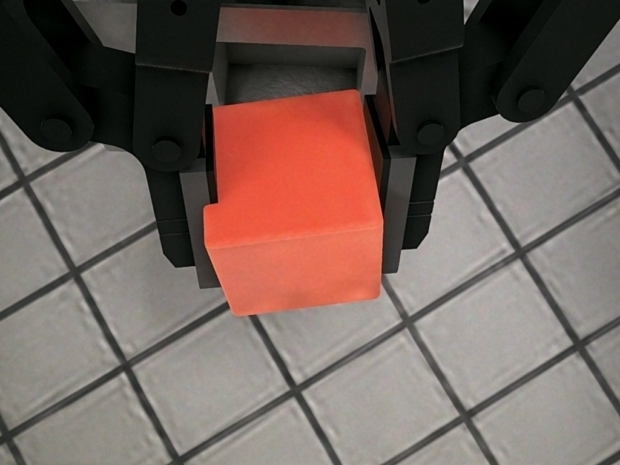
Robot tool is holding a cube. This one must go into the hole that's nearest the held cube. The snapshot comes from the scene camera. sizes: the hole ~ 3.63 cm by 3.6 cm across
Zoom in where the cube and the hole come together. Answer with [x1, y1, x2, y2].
[160, 0, 520, 360]
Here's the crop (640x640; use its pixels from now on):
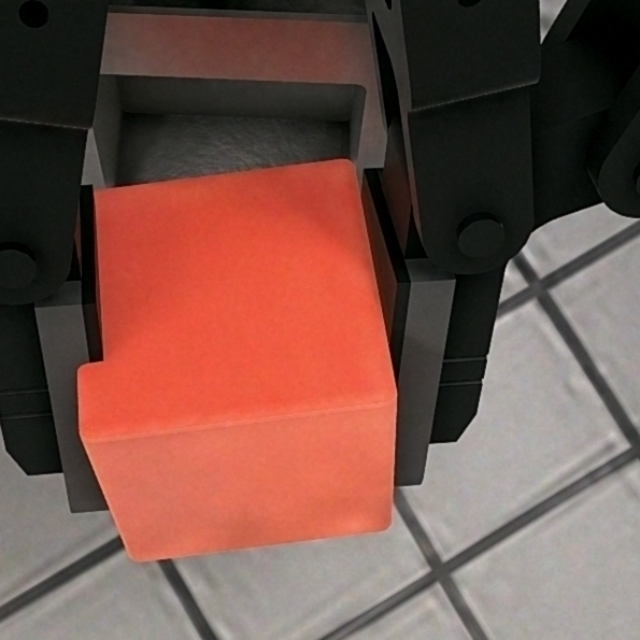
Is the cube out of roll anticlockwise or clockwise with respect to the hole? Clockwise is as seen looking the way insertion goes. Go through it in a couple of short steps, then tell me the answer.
Across its leading end, its midline runs from (95, 273) to (354, 240)
Matched to the hole, that would run from (94, 268) to (354, 246)
So it's rolled about 4° anticlockwise
Answer: anticlockwise
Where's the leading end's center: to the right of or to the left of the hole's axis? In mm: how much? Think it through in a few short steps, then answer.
Leading end at (225, 257), hole at (227, 156)
Gap along the axis ≈ 15.9 mm
Pushed straight in, it lands at (231, 155)
Its miss has a component of 4.2 px to the right
Scale that way ≈ 7.17 px/mm
Offset = 4.2 / 7.17 = 0.6 mm
Answer: 0.6 mm right
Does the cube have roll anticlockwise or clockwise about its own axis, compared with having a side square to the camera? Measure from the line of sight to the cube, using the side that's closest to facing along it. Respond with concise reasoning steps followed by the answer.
Across its leading end, its midline runs from (95, 273) to (354, 240)
Square to the camera, that would run from (94, 271) to (354, 243)
So it's rolled about 2° anticlockwise
Answer: anticlockwise
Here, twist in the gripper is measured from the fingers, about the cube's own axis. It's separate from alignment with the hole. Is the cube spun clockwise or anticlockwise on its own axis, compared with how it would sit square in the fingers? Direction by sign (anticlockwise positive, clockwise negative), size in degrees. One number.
6
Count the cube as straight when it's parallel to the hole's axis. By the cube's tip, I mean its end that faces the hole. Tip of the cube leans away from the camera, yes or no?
Yes
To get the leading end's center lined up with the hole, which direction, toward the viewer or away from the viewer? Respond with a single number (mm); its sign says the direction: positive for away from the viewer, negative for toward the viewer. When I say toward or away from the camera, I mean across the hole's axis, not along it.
0.3
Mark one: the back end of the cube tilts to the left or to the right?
right
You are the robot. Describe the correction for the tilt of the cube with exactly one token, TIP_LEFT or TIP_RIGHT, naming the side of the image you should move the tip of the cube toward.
TIP_RIGHT
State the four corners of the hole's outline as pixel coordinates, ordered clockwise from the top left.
(80, 73), (367, 84), (348, 225), (111, 215)
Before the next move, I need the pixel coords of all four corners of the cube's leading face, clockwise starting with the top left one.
(69, 188), (353, 152), (355, 314), (117, 345)
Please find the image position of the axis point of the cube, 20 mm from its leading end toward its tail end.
(239, 382)
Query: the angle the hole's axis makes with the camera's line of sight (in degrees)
58
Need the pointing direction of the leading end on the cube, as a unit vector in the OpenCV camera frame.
[-0.11, -0.86, 0.51]
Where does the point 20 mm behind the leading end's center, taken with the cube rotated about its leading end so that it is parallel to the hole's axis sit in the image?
(216, 395)
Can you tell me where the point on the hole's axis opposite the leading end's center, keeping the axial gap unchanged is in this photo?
(220, 258)
